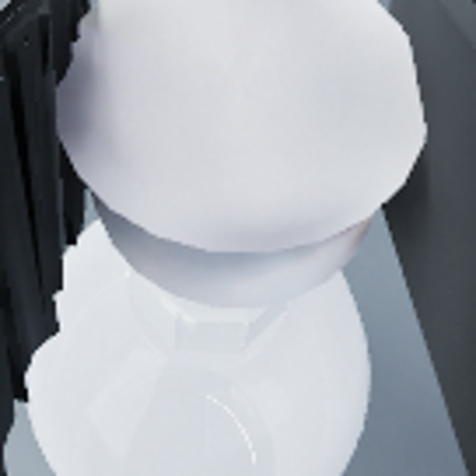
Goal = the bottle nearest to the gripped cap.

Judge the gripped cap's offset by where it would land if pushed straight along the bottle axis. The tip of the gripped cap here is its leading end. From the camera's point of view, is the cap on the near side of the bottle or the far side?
The near side.
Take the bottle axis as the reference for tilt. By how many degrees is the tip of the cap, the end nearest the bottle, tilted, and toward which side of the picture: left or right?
3° to the right
